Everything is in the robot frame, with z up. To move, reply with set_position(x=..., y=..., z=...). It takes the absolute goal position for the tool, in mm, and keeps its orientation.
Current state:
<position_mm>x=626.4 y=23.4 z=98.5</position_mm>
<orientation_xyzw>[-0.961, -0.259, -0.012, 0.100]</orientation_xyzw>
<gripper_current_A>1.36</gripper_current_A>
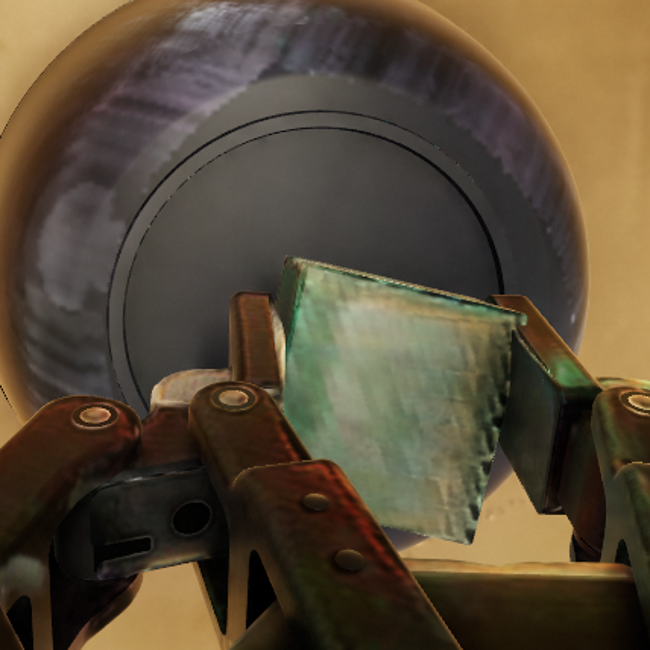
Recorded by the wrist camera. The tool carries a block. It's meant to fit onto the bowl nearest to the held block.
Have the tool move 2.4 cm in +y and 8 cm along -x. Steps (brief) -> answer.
Now at x=626.4 y=23.4 z=98.5
Move by x=-80.0 y=24.0 z=0.0
x: 626.4 - 80.0 = 546.4
y: 23.4 + 24.0 = 47.4
z: 98.5 + 0.0 = 98.5
So: set_position(x=546.4, y=47.4, z=98.5)
